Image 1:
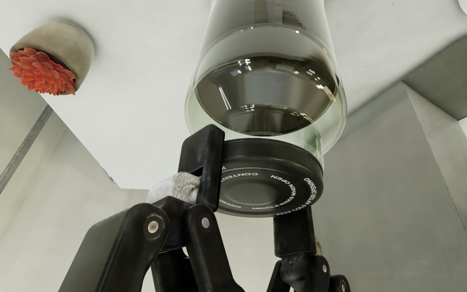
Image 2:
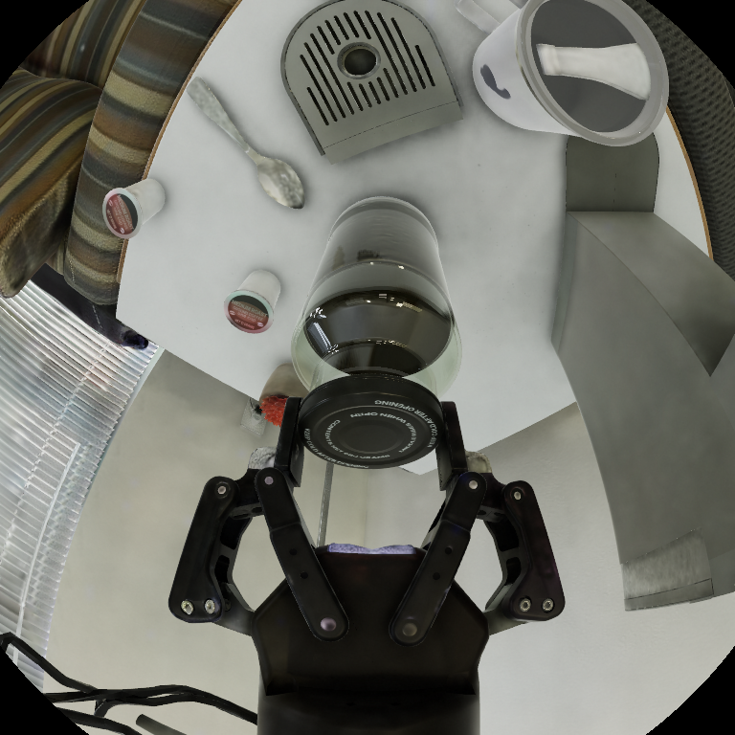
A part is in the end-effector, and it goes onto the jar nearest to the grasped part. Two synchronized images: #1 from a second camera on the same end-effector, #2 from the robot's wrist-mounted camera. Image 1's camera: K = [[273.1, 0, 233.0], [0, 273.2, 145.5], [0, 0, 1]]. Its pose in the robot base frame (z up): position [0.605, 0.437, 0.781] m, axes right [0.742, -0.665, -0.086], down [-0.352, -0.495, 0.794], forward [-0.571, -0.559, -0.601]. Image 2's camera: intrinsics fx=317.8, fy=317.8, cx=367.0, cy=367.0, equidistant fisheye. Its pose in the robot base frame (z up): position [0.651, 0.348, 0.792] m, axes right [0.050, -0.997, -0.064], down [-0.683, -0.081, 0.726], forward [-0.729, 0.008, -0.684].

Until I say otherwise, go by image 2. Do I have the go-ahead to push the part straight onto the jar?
Not yet. Tilt the part's rear end 3° left, pivoting on its leading end. Shift the part 4.9 mm towards the camera. Then push it straight on.
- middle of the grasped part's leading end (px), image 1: [253, 176]
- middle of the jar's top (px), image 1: [261, 170]
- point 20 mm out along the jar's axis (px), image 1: [260, 207]
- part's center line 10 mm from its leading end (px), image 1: [253, 194]
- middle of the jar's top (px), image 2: [372, 411]
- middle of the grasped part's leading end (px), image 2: [370, 421]
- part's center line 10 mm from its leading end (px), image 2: [370, 439]
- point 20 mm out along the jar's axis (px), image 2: [369, 449]
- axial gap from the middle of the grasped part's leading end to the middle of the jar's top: 2.2 mm
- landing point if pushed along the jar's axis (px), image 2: [371, 417]
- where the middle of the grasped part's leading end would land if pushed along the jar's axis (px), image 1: [253, 173]
